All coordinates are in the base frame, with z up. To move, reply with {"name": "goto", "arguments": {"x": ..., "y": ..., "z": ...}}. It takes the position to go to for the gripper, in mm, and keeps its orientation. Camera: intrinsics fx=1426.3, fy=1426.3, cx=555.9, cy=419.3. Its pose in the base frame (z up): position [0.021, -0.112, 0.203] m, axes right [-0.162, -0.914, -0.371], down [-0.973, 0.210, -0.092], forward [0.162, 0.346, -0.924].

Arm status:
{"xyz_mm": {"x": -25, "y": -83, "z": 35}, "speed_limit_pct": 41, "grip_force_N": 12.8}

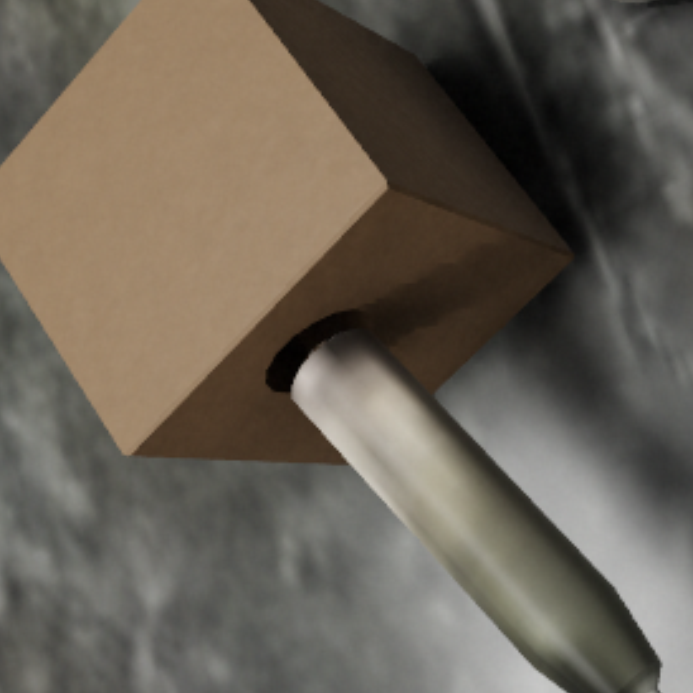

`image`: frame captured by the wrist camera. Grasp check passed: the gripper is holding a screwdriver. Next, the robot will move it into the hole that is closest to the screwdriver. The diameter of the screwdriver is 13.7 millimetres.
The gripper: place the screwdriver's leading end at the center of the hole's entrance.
{"name": "goto", "arguments": {"x": -24, "y": -82, "z": 35}}

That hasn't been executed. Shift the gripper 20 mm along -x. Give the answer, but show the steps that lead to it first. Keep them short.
Now at {"x": -25, "y": -83, "z": 35}
Move by {"x": -20, "y": 0, "z": 0}
x: -25 - 20 = -45
y: -83 + 0 = -83
z: 35 + 0 = 35
=> {"name": "goto", "arguments": {"x": -45, "y": -83, "z": 35}}
